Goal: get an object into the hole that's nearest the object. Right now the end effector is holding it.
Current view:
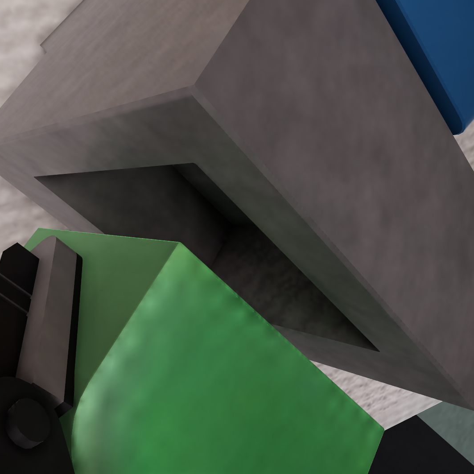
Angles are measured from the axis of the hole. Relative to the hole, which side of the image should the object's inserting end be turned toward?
Left
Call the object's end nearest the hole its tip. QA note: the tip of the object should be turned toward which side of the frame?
Left
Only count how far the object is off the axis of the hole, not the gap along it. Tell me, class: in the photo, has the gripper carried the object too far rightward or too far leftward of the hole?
It has carried it too far rightward.
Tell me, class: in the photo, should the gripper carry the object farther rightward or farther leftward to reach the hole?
It should carry it farther leftward.
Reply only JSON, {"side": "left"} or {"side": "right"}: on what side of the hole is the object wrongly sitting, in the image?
{"side": "right"}
